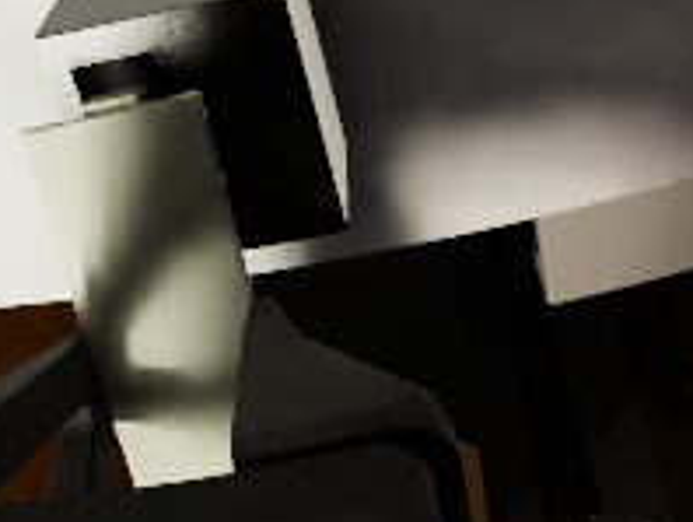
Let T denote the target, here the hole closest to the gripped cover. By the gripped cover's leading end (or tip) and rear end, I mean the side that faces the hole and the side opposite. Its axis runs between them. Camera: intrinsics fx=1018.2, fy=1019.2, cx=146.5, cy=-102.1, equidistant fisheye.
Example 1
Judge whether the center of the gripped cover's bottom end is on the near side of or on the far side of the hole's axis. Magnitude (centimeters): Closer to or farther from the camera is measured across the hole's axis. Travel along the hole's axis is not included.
0.17 cm to the far side
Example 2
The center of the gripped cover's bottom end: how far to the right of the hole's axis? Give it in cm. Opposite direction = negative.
0.08
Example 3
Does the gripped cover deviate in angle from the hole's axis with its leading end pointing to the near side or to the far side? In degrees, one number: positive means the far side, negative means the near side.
12.7
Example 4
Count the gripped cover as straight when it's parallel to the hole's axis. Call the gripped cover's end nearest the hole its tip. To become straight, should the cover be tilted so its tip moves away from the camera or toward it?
It should be tilted so its tip moves toward the camera.
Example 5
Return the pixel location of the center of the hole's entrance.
[119, 86]
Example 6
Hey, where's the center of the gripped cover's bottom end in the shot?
[120, 99]
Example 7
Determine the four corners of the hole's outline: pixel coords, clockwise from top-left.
[69, 68], [153, 51], [171, 104], [87, 120]
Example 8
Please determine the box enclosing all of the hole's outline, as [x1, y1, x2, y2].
[69, 51, 171, 120]
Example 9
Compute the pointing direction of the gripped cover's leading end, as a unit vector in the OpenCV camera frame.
[0.10, -0.09, 0.99]
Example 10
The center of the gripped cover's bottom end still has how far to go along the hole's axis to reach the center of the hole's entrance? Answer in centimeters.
0.10 cm
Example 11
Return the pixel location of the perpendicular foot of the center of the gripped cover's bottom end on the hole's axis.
[118, 89]
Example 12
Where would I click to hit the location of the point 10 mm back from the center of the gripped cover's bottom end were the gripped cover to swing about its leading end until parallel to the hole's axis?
[108, 129]
